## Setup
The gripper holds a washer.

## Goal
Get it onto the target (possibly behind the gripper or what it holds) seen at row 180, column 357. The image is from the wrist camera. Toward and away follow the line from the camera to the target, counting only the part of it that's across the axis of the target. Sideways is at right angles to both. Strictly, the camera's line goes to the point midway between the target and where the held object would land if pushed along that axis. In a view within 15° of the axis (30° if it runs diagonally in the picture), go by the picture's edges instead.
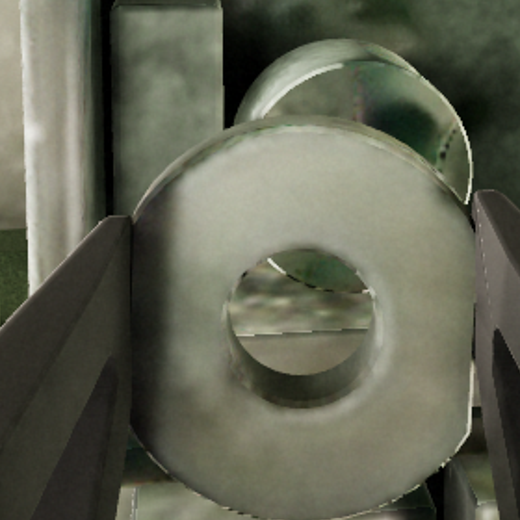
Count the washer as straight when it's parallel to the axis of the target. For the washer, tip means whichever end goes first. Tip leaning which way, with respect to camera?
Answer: Away from the camera.
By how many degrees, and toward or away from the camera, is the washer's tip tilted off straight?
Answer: 6 degrees, away from the camera.
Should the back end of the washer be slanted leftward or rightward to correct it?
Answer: It should be slanted rightward.
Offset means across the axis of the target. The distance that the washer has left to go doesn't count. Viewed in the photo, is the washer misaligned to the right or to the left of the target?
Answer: Left
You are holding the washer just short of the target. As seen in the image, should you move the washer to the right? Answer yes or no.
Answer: Yes
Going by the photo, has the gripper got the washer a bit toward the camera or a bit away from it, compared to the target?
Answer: A bit toward the camera, 5.7 mm.
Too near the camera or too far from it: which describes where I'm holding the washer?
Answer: Too near the camera.
